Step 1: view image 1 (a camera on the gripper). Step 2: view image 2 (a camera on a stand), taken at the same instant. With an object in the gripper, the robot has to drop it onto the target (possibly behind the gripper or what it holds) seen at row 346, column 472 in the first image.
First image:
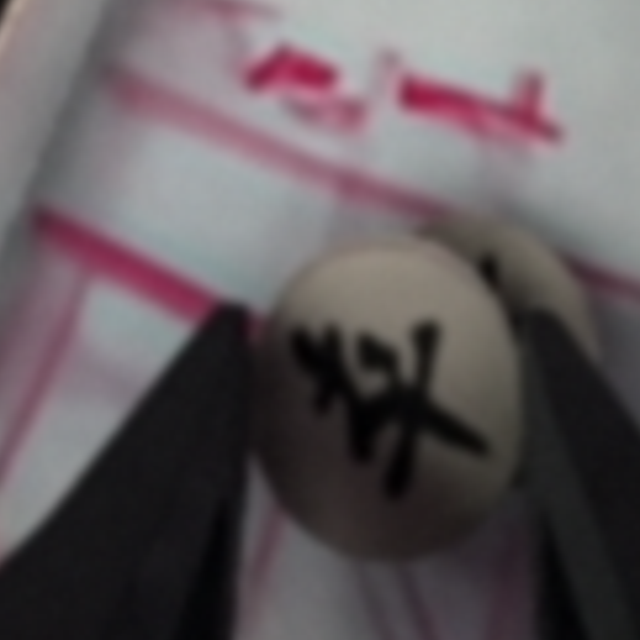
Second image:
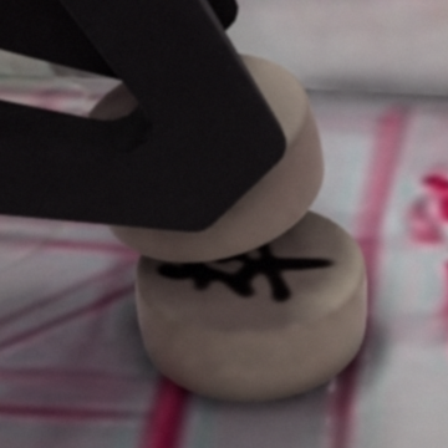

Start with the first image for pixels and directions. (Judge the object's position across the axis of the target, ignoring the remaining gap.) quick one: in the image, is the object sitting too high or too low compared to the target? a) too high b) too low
b
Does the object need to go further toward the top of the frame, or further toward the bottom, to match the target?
Further toward the top
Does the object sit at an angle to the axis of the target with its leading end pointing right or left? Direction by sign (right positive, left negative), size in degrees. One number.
-4
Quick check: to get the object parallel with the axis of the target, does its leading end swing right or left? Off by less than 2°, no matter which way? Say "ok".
right
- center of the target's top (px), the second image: (251, 262)
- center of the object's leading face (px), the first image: (386, 371)
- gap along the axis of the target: 5 mm
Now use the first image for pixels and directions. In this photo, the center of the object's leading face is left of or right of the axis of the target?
left
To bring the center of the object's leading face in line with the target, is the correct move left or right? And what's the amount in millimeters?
right, 9 mm
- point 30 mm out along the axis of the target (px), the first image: (471, 349)
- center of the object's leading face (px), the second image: (215, 188)
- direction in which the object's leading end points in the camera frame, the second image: [0.07, 0.69, 0.72]
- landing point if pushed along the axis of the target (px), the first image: (390, 370)
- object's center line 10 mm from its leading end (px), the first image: (385, 399)
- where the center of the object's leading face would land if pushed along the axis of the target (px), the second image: (218, 222)
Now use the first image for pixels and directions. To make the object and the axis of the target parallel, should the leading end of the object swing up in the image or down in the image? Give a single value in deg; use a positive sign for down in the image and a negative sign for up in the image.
11
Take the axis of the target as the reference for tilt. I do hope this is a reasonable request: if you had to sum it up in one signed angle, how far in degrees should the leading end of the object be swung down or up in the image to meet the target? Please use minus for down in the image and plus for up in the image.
-11°
